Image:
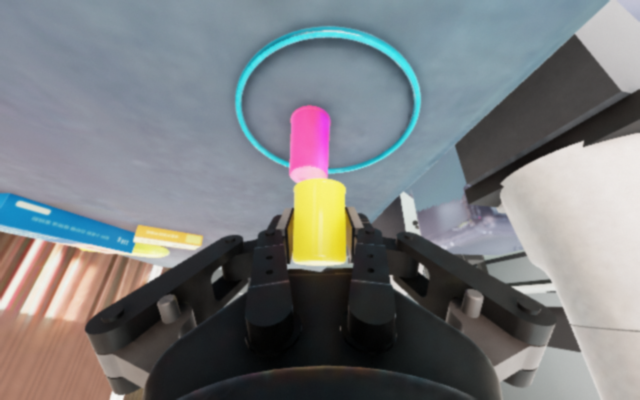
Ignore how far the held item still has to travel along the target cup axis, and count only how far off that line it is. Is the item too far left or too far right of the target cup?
right
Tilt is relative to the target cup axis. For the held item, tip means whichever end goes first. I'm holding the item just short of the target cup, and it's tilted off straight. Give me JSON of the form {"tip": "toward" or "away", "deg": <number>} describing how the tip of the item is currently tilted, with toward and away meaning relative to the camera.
{"tip": "toward", "deg": 4}
